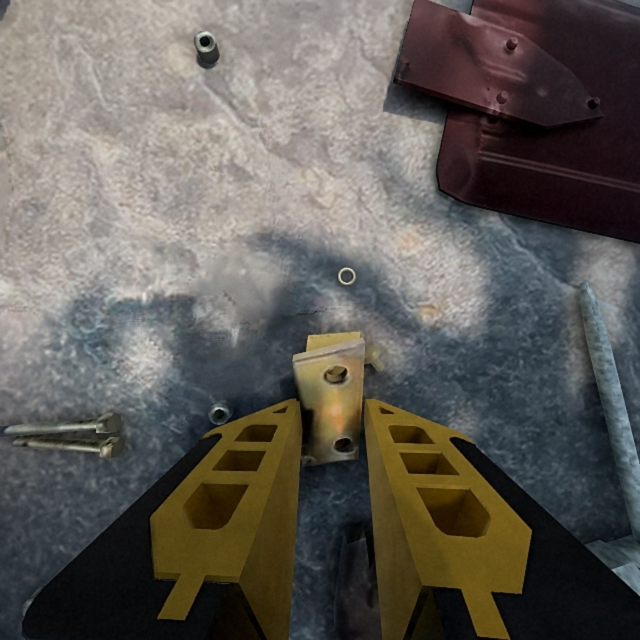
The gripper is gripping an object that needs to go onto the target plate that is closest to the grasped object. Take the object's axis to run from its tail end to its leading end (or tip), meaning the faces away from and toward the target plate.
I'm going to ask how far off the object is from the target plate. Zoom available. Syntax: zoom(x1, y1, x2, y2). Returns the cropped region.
zoom(110, 210, 450, 550)
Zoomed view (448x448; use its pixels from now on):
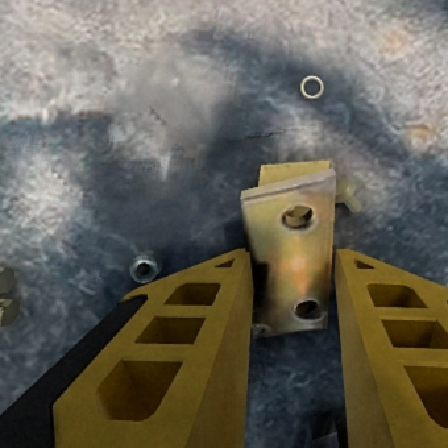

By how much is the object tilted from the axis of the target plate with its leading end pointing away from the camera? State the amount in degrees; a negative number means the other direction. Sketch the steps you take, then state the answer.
If it were straight, the object would be seen about 24° from end-on
It's seen about 48° from end-on
Its tail end leans 48 - 24 = 24° farther from the camera, so its leading end points closer to the camera
Final answer: -24

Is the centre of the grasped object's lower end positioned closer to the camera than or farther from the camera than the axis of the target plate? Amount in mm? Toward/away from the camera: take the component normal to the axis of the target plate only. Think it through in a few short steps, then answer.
Leading end at (287, 261), target plate at (284, 245)
Gap along the axis ≈ 15.3 mm
Pushed straight on, it lands at (284, 244)
Its miss has a component of 1.1 px closer to the camera
Scale that way ≈ 2.57 px/mm
Offset = 1.1 / 2.57 = 0.4 mm
Final answer: closer, 0.4 mm

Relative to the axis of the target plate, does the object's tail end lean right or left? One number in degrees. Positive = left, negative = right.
5

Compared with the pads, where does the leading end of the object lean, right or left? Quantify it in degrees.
Hard to tell from this view: probably between 25° left and 3° right. I'd look again from closer, or from another side.

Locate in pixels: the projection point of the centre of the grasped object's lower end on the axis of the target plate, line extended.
(288, 262)
